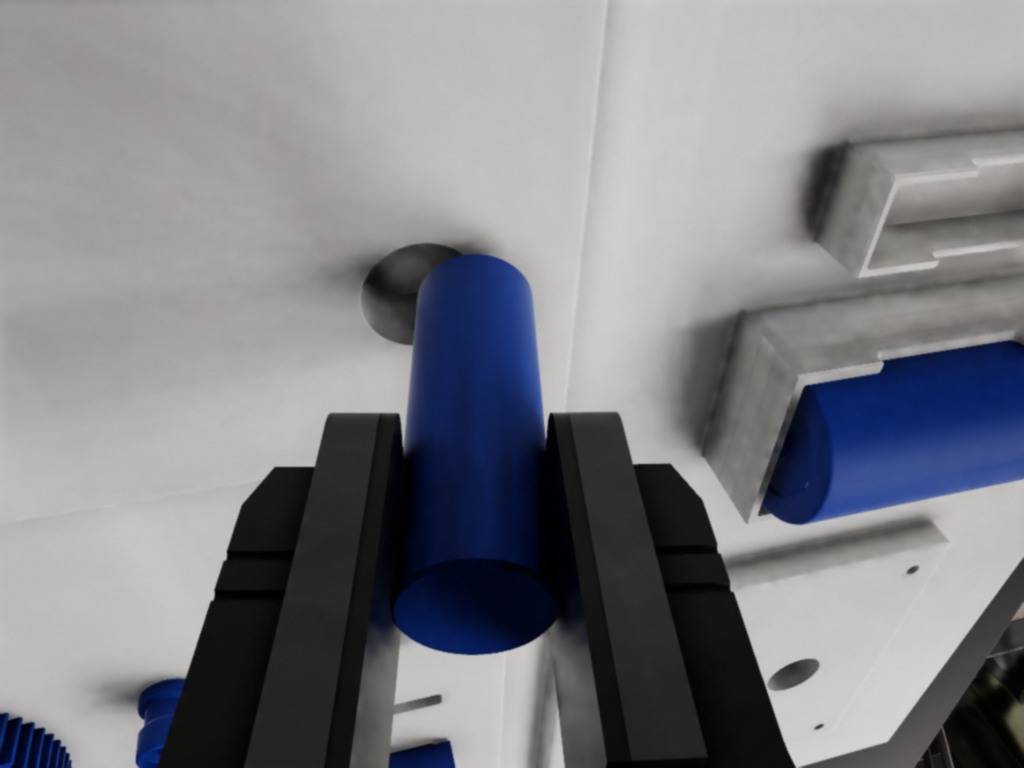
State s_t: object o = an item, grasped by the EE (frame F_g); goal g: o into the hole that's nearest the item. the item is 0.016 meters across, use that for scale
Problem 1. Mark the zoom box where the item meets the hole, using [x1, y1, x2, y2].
[220, 150, 740, 670]
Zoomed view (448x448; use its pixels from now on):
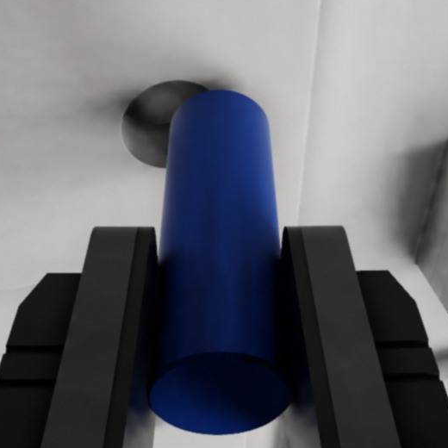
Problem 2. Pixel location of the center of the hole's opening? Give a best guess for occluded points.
(173, 126)
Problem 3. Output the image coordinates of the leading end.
(220, 130)
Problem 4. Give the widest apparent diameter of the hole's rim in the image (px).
103 px
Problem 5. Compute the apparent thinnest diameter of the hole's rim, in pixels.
85 px
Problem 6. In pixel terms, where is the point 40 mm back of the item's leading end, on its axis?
(219, 331)
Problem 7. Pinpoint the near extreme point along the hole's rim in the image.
(157, 84)
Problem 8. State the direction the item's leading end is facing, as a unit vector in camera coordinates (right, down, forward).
[-0.03, -0.67, 0.74]
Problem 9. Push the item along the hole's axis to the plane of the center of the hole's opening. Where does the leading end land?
(216, 120)
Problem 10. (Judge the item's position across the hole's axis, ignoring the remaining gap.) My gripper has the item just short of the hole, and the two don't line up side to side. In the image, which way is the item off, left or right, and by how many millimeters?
Right, 7 mm
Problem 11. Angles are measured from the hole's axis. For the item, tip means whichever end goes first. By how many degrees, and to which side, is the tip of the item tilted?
13° to the right
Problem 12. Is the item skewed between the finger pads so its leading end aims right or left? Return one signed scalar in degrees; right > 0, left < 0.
0
